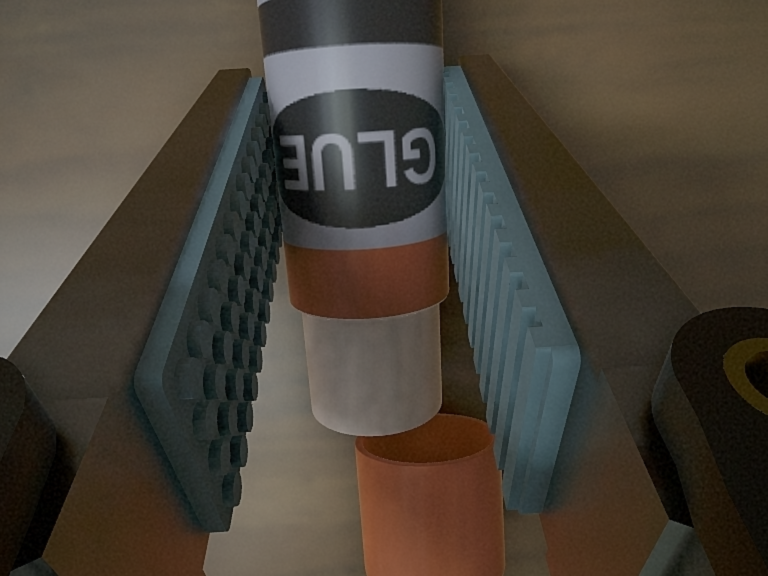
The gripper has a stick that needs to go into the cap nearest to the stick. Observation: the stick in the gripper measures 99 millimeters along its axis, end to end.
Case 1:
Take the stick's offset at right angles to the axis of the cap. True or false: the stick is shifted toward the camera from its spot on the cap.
True
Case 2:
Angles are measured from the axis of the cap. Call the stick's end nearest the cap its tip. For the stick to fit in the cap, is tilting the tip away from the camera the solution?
No
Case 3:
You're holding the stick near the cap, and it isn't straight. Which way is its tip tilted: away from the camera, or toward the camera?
away
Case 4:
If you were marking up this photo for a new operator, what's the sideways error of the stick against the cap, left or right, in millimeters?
Left, 8.5 mm
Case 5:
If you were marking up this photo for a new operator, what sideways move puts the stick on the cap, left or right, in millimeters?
Right, 8.5 mm
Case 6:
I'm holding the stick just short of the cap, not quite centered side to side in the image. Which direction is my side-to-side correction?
Rightward.
